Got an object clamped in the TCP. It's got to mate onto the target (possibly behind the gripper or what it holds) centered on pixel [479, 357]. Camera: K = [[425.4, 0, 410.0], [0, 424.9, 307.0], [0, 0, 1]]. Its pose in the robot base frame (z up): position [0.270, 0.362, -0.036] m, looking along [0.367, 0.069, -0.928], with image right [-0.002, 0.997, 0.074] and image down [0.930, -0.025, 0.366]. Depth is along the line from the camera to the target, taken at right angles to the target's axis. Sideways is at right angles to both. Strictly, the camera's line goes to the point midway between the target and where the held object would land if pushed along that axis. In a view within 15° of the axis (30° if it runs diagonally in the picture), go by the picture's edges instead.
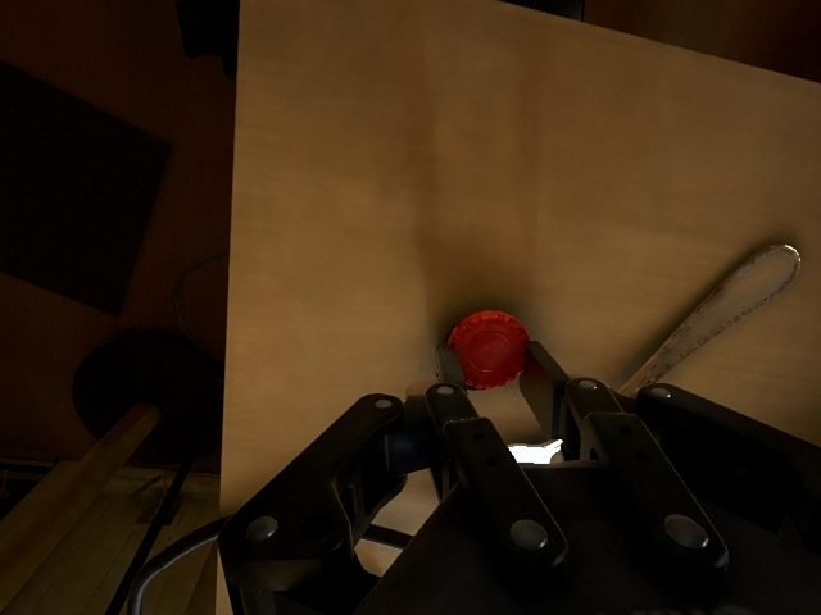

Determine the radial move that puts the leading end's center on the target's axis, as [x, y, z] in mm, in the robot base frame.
[6.1, -1.9, 0.0]
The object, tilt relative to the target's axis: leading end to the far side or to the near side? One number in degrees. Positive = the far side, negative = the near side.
3.5
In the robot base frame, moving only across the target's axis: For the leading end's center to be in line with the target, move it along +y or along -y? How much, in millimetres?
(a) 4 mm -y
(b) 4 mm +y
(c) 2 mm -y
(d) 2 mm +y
c
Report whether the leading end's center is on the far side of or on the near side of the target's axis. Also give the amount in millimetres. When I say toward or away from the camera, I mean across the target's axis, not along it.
5 mm to the near side
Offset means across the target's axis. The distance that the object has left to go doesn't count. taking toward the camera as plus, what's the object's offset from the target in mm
+5 mm
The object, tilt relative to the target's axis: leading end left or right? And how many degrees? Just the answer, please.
0.2 deg right
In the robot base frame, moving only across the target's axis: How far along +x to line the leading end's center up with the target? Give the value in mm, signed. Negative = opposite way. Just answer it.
6
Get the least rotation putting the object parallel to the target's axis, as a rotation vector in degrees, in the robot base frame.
[-2, 3, 0]
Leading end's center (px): (487,347)
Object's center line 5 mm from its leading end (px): (489,352)
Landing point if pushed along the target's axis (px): (485,344)
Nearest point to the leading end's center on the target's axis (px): (481,361)
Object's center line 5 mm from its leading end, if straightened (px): (490,353)
